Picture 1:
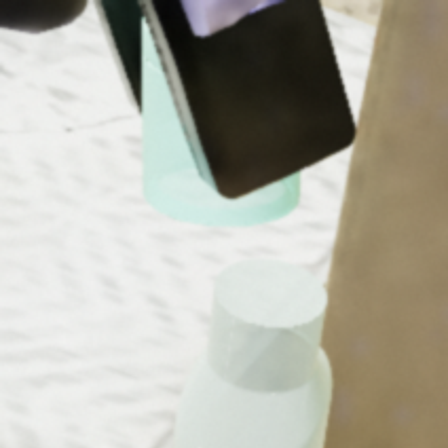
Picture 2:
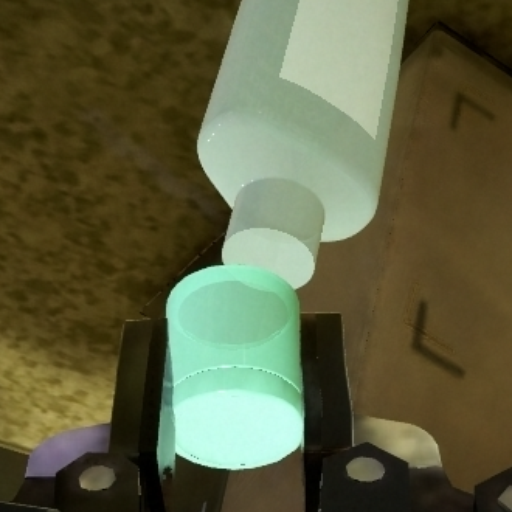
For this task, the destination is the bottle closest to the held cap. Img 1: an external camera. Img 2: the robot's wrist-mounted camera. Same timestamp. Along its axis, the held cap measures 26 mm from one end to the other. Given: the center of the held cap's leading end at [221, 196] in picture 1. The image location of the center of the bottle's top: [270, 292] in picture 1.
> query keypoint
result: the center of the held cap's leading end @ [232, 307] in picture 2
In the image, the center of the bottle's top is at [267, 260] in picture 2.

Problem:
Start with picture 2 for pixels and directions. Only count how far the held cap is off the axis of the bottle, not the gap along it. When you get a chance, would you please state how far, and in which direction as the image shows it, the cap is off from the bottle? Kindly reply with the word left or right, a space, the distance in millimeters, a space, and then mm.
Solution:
left 4.1 mm

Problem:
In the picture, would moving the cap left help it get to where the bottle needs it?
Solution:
No

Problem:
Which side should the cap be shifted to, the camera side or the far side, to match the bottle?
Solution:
The far side, 10.1 mm.

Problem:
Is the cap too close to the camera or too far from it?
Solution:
Too close

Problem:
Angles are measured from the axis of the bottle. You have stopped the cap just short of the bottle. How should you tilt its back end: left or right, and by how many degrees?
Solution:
Left, 11.5°

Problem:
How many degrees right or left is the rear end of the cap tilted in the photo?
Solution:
11.5° right.

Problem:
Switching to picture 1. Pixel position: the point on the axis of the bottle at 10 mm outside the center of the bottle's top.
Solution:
[277, 239]

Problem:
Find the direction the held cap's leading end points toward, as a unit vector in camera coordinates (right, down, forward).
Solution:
[-0.11, 0.84, 0.54]

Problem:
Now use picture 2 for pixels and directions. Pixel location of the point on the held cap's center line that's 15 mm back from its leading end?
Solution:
[233, 378]

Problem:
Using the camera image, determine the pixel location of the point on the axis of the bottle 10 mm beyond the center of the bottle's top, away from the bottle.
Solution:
[258, 301]

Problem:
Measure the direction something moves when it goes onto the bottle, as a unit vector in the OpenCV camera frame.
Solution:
[0.22, -0.78, 0.58]

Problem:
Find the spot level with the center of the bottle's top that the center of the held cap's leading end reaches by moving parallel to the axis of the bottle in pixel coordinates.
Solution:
[255, 219]

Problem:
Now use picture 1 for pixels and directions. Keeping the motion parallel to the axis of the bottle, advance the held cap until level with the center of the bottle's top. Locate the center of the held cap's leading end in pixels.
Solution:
[210, 310]

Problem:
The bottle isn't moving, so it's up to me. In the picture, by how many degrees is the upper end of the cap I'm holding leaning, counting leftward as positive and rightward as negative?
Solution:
4.5°
